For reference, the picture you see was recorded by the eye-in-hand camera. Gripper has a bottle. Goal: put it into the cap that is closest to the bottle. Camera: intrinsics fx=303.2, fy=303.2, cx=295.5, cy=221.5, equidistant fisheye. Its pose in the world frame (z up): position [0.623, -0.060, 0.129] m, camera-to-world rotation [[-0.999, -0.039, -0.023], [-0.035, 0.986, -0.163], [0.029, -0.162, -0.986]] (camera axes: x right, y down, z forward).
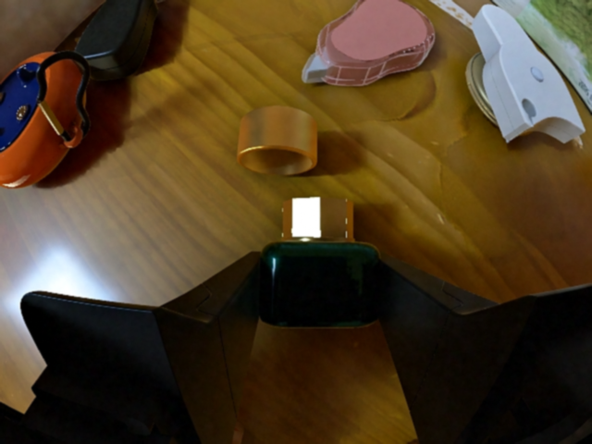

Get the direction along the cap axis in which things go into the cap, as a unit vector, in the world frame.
[0.01, -1.00, -0.01]

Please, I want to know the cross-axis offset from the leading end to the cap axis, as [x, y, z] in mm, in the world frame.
[15.8, 0.1, -1.5]

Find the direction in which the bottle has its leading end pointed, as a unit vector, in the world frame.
[0.02, -1.00, 0.08]

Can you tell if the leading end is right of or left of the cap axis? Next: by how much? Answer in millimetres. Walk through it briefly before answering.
Leading end at [318, 201], cap at [276, 163]
Gap along the axis ≈ 14.7 mm
Pushed straight in, it lands at [318, 163]
Its miss has a component of 42.0 px right
Scale that way ≈ 2.65 px/mm
Offset = 42.0 / 2.65 = 15.8 mm
So: Right, 15.8 mm

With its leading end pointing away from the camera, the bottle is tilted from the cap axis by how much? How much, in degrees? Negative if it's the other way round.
-5

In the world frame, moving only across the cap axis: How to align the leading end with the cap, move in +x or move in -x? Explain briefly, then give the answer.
Move right ≈ -15.9 mm, along [-1.00, -0.01, 0.02]
Move away from the camera ≈ 1.2 mm, along [-0.02, 0.01, -1.00]
x: -15.9 × -1.0 + 1.2 × -0.02 = 15.9 mm
So: +x
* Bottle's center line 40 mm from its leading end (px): [316, 310]
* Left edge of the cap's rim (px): [241, 162]
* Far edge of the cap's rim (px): [278, 174]
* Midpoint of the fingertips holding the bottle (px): [310, 265]
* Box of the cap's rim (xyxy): [241, 149, 311, 174]
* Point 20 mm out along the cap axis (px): [274, 214]
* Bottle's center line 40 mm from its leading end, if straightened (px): [315, 312]
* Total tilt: 5°
